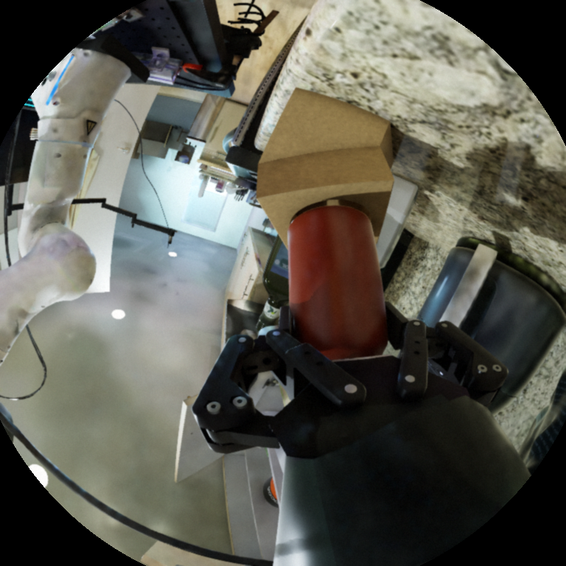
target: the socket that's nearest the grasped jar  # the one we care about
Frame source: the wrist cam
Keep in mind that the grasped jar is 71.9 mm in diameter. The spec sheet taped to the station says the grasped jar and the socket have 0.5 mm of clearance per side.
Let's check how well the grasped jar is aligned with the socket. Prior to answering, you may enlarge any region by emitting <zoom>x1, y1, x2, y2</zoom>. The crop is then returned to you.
<zoom>200, 150, 460, 410</zoom>
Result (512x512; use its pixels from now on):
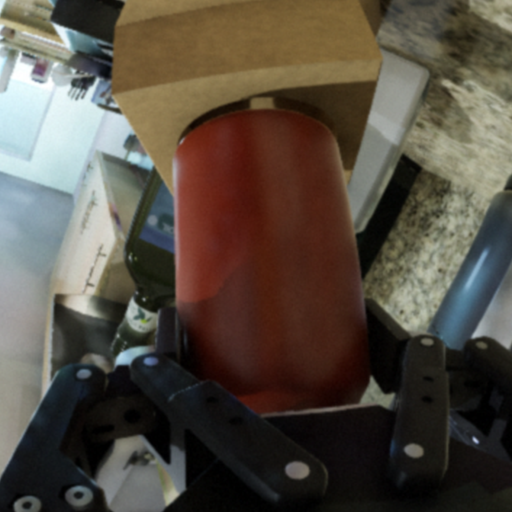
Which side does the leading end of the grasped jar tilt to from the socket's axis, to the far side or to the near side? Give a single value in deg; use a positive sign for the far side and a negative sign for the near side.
1
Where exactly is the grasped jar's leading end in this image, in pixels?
[255, 153]
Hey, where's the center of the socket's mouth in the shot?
[257, 146]
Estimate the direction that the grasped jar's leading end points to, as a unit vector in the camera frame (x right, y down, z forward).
[-0.02, -0.96, 0.29]
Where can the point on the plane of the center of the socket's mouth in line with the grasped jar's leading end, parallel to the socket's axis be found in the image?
[253, 141]
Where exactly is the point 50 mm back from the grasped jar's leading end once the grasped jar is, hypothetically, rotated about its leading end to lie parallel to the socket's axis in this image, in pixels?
[268, 264]
